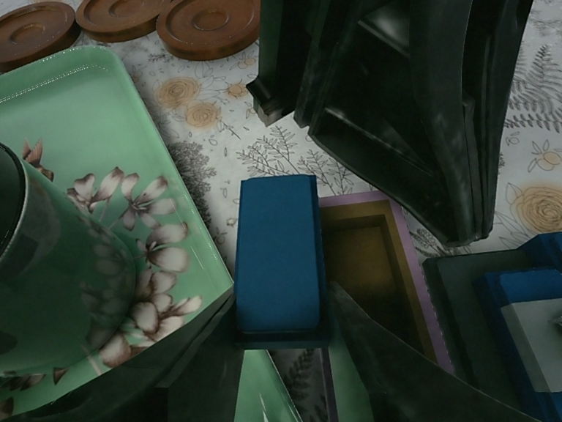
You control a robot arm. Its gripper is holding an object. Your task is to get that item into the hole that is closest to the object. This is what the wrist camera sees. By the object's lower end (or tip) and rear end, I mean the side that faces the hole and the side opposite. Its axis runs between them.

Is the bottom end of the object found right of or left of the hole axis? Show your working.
Lower end at (283, 266), hole at (365, 281)
Gap along the axis ≈ 16.9 mm
Pushed straight in, it lands at (287, 278)
Its miss has a component of 78.1 px left
Scale that way ≈ 2.2 px/mm
Offset = 78.1 / 2.2 = 35.5 mm
Answer: left
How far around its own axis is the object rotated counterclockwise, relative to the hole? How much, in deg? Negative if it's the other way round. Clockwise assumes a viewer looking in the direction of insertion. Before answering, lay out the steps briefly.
Across its lower end, its midline runs from (246, 267) to (322, 264)
Matched to the hole, that would run from (246, 270) to (321, 261)
So it's rolled about 4° clockwise
Answer: -4
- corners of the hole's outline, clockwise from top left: (317, 221), (384, 213), (425, 357), (340, 366)
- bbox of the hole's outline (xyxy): [317, 213, 425, 366]
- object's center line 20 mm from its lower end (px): (278, 246)
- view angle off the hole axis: 18°
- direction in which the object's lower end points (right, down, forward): [0.11, 0.51, 0.86]
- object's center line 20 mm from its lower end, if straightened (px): (278, 248)
